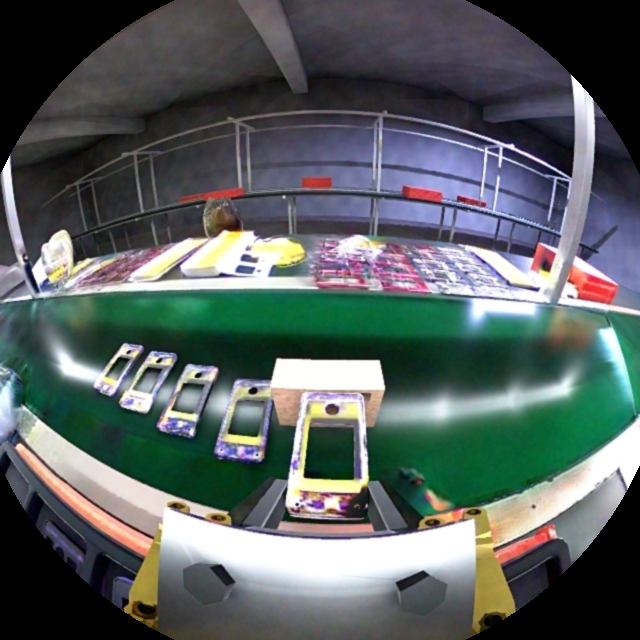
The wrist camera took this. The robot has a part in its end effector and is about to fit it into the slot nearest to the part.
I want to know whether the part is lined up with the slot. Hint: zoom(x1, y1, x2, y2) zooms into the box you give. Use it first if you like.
zoom(220, 320, 450, 550)
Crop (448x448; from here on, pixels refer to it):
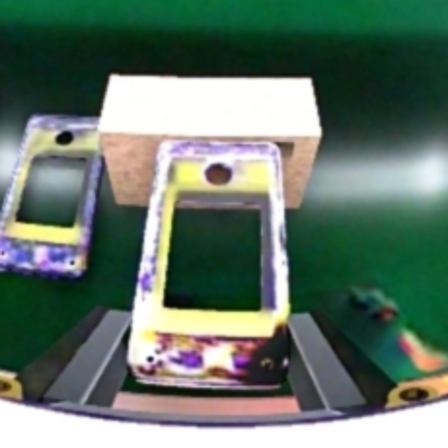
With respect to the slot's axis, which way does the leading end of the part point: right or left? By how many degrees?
Right, 1.6 deg
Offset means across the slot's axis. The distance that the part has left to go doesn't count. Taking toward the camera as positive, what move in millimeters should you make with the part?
-6 mm
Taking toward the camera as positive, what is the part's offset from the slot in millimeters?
6 mm
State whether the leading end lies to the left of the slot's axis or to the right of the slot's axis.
Left
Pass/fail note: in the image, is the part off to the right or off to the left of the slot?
Off to the left
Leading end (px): (219, 145)
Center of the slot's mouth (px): (229, 150)
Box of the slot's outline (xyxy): [165, 140, 295, 157]
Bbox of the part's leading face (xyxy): [162, 138, 276, 150]
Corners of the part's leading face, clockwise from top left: (162, 138), (276, 141), (275, 150), (163, 147)
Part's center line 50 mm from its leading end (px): (214, 246)
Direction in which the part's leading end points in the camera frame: [0.07, -0.56, 0.83]
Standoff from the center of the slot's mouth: 2 mm
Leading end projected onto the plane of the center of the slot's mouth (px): (219, 142)
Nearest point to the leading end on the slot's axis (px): (229, 152)
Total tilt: 1.7 deg
